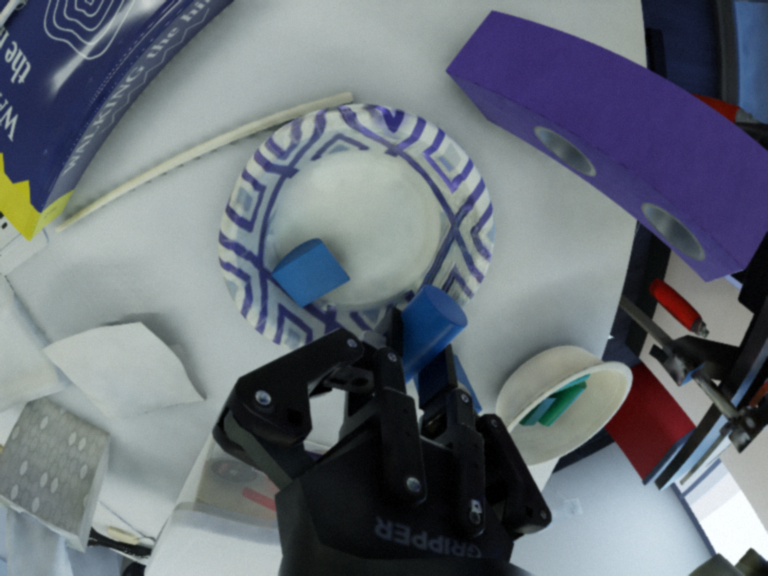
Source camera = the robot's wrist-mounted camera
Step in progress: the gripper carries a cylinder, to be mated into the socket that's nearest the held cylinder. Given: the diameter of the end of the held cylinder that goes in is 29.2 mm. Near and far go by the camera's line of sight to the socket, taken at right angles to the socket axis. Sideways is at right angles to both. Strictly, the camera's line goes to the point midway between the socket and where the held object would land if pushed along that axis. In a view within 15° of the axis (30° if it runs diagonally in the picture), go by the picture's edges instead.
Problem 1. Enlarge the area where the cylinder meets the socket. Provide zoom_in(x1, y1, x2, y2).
zoom_in(330, 0, 720, 390)
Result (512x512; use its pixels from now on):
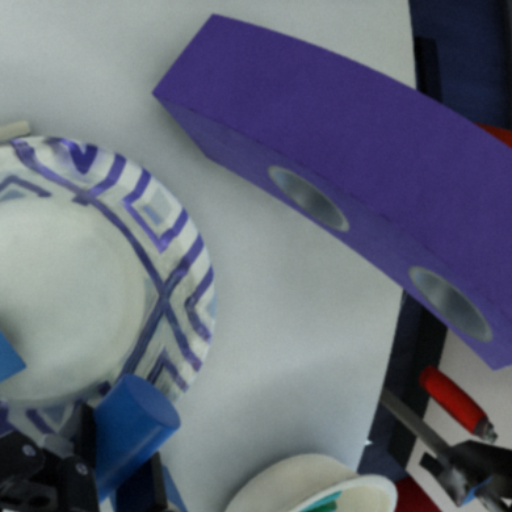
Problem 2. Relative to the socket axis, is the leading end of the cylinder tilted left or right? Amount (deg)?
Right, 4°
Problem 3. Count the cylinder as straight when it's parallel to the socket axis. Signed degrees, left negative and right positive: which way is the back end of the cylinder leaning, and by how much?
-4°
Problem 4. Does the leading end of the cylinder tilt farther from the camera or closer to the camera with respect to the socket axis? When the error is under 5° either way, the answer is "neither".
neither
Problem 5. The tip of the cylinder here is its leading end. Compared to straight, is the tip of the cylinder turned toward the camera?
Yes
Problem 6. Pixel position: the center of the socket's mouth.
(308, 198)
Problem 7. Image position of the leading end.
(153, 400)
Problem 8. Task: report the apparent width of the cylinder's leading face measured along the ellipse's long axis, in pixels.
77 px
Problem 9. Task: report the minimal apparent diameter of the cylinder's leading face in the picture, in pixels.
26 px
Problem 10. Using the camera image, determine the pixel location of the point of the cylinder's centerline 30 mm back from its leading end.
(104, 451)
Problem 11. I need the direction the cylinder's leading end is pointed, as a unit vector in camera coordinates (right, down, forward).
[0.58, -0.70, -0.41]
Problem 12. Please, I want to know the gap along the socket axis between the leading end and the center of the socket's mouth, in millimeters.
93.0 mm
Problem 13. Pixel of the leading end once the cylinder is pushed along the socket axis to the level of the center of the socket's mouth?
(307, 199)
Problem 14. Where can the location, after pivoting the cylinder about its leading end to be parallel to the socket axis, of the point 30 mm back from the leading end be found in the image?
(106, 455)
